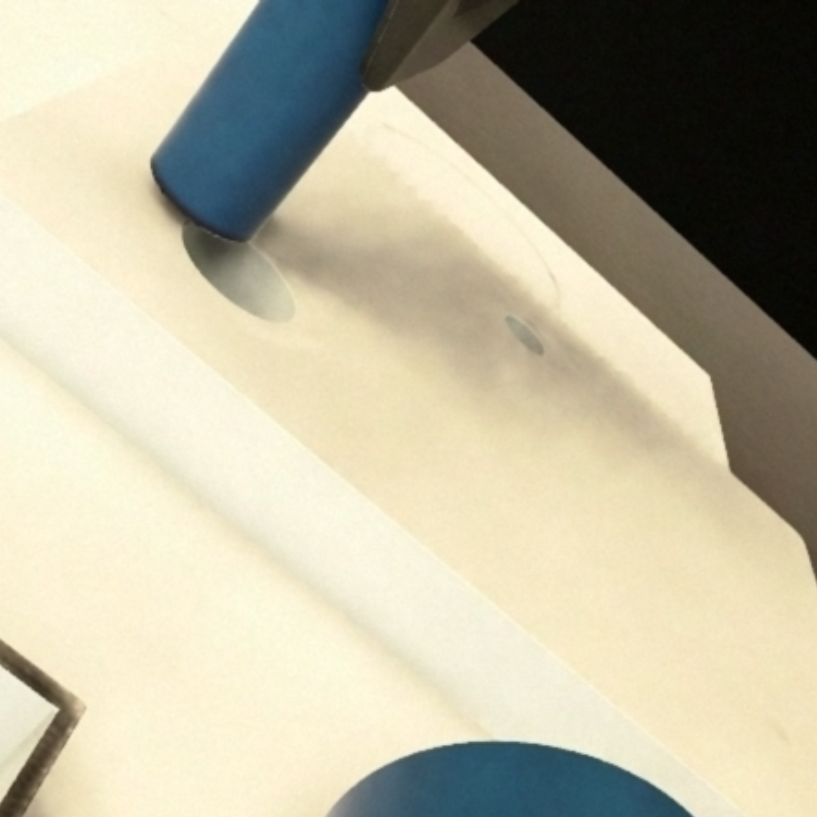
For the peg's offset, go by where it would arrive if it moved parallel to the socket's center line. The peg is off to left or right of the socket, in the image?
Left
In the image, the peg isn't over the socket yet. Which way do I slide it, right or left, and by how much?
Right, 9 mm
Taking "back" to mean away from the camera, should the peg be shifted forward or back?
forward
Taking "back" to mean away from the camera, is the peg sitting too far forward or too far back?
too far back
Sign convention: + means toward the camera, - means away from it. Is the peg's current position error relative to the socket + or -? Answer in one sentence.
The error is -.
